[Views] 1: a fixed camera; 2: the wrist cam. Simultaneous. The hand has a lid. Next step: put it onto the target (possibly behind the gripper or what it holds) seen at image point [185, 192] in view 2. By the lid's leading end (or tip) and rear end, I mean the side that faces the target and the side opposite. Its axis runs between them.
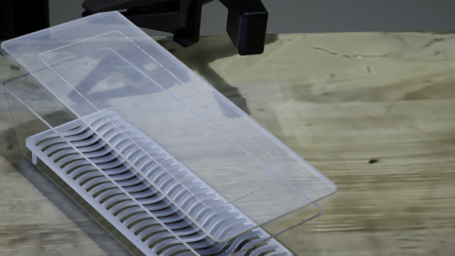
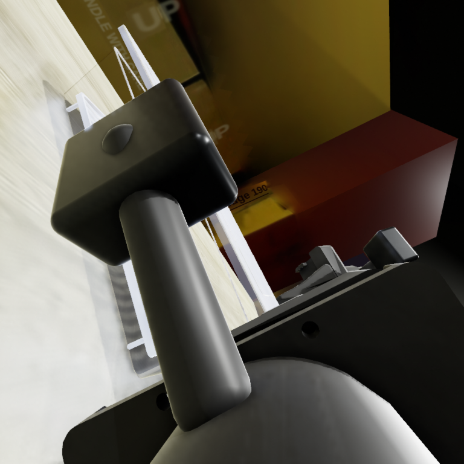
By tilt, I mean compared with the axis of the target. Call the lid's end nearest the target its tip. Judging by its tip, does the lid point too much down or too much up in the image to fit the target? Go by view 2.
down
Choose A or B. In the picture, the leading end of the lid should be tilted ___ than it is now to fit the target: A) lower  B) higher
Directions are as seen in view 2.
B
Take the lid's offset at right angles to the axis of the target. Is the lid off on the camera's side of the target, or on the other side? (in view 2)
the camera's side
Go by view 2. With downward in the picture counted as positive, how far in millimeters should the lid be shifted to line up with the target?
+2.2 mm
